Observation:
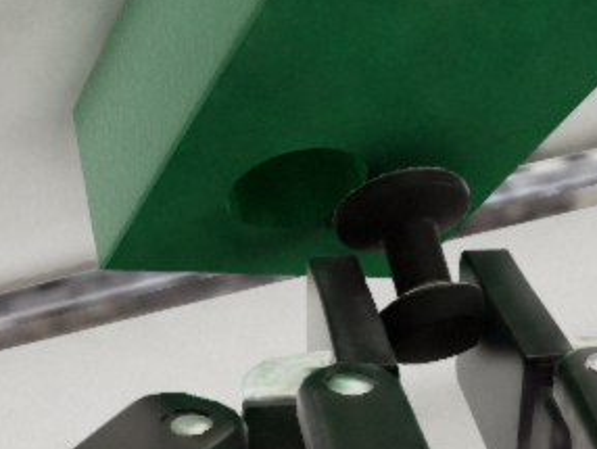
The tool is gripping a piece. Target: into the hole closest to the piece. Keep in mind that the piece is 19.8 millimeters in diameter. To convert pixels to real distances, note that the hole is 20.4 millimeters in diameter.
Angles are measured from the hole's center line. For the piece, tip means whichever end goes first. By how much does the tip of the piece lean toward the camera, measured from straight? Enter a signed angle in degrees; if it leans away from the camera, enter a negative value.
2°
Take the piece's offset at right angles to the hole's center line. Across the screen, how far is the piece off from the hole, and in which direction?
13.4 mm to the right
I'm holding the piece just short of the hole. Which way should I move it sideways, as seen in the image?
Left.
